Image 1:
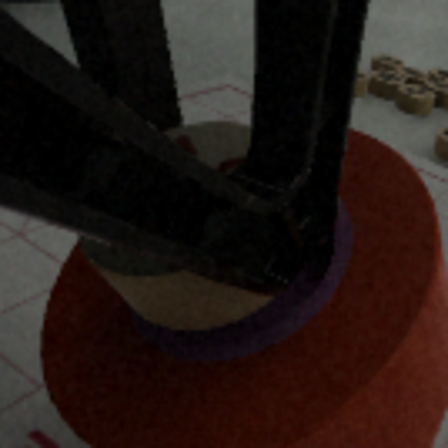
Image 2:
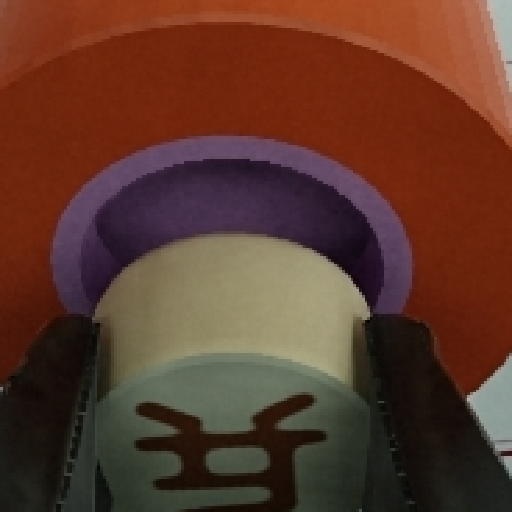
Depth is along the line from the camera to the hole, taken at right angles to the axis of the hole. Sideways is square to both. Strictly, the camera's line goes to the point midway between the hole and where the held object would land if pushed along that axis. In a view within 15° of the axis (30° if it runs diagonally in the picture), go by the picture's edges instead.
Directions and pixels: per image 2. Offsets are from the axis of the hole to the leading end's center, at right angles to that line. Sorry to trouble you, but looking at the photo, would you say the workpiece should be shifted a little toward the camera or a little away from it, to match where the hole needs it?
toward
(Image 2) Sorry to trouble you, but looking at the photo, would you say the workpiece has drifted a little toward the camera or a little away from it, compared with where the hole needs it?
away
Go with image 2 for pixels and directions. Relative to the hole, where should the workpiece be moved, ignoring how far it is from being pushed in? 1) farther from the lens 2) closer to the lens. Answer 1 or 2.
2
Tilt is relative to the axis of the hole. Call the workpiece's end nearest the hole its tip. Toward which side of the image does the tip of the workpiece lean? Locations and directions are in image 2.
Left
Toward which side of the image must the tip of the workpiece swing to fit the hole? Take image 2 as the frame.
Right
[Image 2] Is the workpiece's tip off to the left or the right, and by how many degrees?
The left, 1.6°
